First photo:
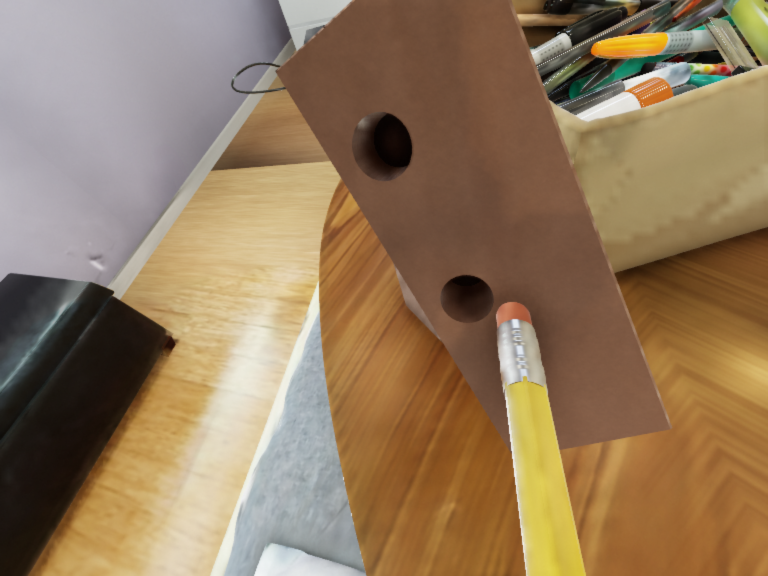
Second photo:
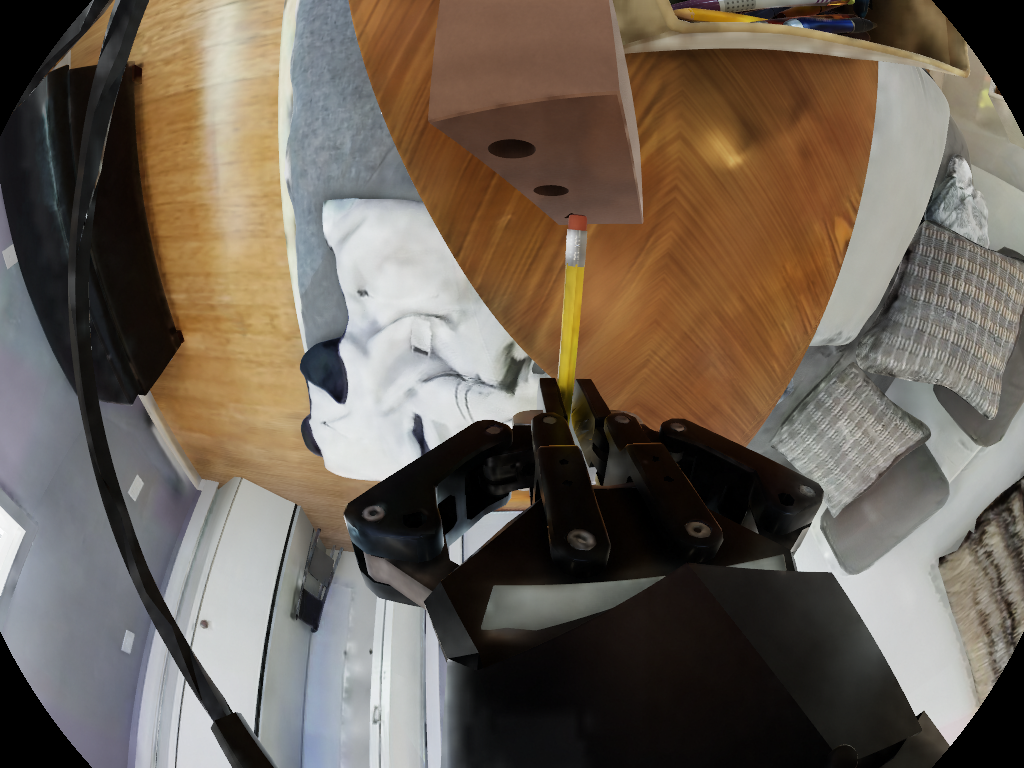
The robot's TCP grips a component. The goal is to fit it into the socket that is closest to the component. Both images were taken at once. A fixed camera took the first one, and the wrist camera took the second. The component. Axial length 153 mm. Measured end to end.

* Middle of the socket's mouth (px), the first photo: [466, 299]
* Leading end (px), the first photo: [512, 311]
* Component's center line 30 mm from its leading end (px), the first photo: [535, 460]
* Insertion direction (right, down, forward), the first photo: [0.20, -0.46, 0.87]
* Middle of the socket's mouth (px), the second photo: [551, 190]
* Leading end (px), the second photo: [578, 214]
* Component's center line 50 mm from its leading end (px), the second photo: [568, 343]
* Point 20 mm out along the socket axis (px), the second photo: [551, 243]
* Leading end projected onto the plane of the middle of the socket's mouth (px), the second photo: [577, 190]
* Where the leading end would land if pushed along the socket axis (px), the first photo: [507, 291]

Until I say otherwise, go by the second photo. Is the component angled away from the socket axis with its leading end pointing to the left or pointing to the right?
Right

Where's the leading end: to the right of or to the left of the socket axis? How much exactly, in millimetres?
Right, 9.5 mm

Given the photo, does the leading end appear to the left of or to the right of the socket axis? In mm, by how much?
Right, 9.5 mm

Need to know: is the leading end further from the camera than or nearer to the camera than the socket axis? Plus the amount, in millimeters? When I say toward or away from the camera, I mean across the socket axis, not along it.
Nearer, 0.2 mm

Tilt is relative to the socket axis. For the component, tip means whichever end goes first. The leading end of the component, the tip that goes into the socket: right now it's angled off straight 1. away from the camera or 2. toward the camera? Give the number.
2
